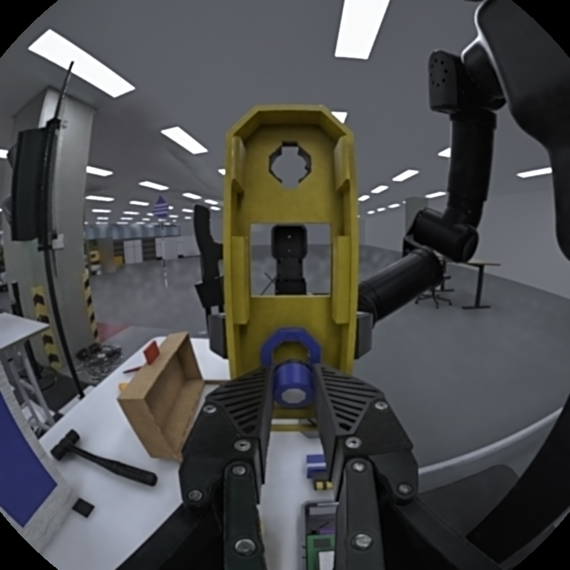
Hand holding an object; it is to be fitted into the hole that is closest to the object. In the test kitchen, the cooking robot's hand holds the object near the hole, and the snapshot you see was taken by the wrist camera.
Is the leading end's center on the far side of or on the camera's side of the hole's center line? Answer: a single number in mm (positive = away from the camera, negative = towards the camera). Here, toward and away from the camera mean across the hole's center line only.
+3.7

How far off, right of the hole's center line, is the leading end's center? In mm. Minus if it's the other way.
+0.6

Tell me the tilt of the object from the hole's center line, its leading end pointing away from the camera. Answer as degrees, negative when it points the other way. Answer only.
-19

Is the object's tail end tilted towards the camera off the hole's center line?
No

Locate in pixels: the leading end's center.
[292, 370]

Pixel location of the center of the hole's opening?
[290, 359]

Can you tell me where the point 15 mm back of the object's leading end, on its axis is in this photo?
[293, 389]

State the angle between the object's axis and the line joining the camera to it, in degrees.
46°

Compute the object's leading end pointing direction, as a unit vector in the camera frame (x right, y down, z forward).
[-0.01, -0.44, 0.90]

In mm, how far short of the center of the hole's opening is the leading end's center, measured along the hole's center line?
7.3 mm

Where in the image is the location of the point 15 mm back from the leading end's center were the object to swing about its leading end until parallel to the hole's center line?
[293, 382]

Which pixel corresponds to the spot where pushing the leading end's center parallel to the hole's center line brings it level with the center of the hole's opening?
[292, 365]
